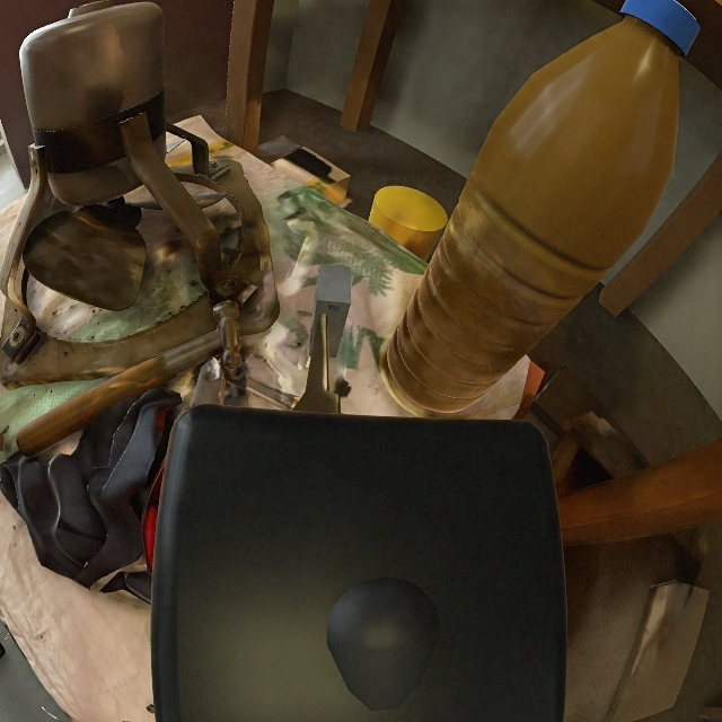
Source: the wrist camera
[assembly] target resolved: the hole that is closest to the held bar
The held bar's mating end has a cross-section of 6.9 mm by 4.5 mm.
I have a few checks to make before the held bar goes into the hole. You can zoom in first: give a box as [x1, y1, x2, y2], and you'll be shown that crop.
[270, 240, 390, 360]
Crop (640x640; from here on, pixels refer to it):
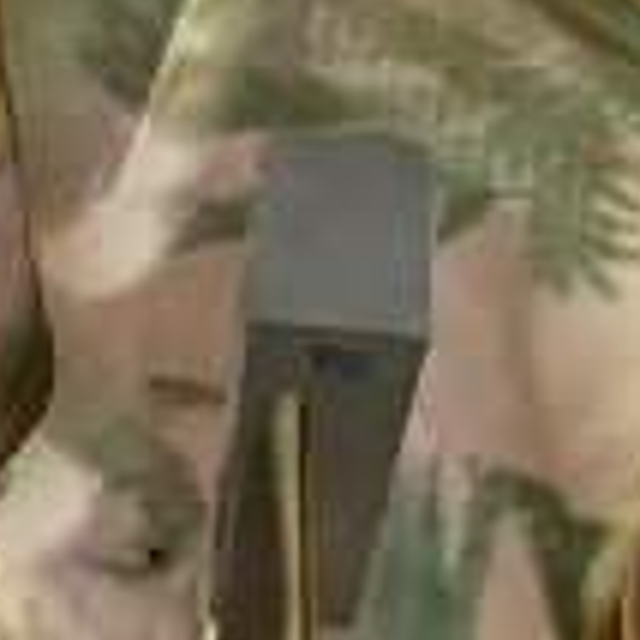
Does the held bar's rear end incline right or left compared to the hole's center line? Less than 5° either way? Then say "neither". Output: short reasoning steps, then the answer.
Leading end at (283, 404)
20 mm back along its center line: (272, 559)
If it were straight, that would be at (276, 557)
The difference has a component of 4.8 px left
At about 9.51 px/mm, that's 4.8 / 9.51 = 0.5 mm
Its rear end leans asin(0.5 / 20) = 1° that way, so its leading end points right
So: neither
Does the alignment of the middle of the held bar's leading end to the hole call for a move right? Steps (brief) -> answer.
Leading end at (283, 404), hole at (342, 363)
Gap along the axis ≈ 11.4 mm
Pushed straight in, it lands at (287, 324)
Its miss has a component of 56.8 px left
Scale that way ≈ 8.63 px/mm
Offset = 56.8 / 8.63 = 6.6 mm
So: yes
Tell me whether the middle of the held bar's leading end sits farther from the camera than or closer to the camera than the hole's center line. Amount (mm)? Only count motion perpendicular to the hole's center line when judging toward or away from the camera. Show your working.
Leading end at (283, 404), hole at (342, 363)
Gap along the axis ≈ 11.4 mm
Pushed straight in, it lands at (287, 324)
Its miss has a component of 36.8 px closer to the camera
Scale that way ≈ 5.48 px/mm
Offset = 36.8 / 5.48 = 6.7 mm
So: 6.7 mm closer
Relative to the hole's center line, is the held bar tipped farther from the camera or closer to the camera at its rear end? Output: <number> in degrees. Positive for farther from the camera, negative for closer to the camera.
1
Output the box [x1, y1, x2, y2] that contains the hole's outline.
[306, 344, 380, 381]
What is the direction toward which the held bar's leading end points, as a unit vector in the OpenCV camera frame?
[0.00, -0.87, 0.49]
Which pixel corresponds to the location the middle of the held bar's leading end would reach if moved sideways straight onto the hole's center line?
(340, 442)
